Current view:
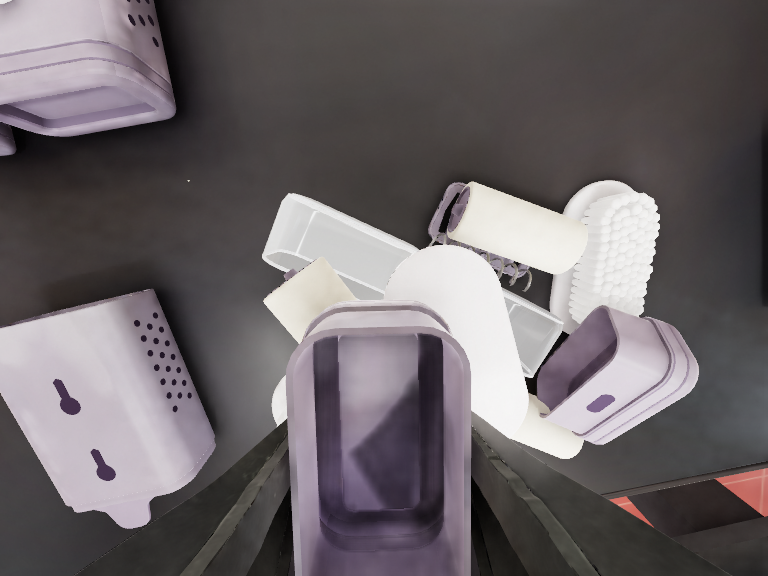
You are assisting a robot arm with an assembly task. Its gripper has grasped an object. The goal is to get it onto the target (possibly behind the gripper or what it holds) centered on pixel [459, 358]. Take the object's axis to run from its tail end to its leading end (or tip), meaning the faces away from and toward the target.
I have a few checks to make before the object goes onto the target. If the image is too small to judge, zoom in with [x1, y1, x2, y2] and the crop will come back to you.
[130, 106, 600, 576]
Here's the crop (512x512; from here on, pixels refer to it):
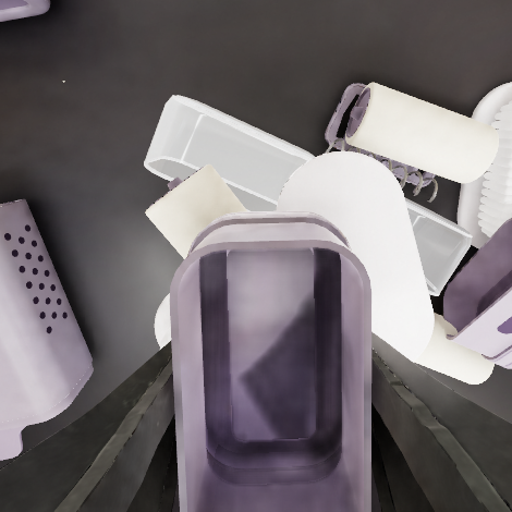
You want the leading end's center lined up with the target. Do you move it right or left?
right
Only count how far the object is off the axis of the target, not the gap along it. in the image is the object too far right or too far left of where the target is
too far left
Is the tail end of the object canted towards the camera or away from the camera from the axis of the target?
towards
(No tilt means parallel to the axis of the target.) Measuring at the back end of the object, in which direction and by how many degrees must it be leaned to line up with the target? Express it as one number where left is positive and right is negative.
+3°
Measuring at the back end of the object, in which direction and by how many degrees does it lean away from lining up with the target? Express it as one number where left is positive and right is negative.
-3°
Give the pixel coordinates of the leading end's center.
[272, 335]
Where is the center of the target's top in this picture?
[359, 275]
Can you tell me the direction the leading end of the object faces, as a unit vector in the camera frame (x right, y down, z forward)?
[-0.03, -0.08, 1.00]
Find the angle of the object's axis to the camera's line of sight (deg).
28°
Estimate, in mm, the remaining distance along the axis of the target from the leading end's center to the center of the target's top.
27.0 mm
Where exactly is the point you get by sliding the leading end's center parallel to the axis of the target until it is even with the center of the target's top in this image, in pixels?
[271, 289]
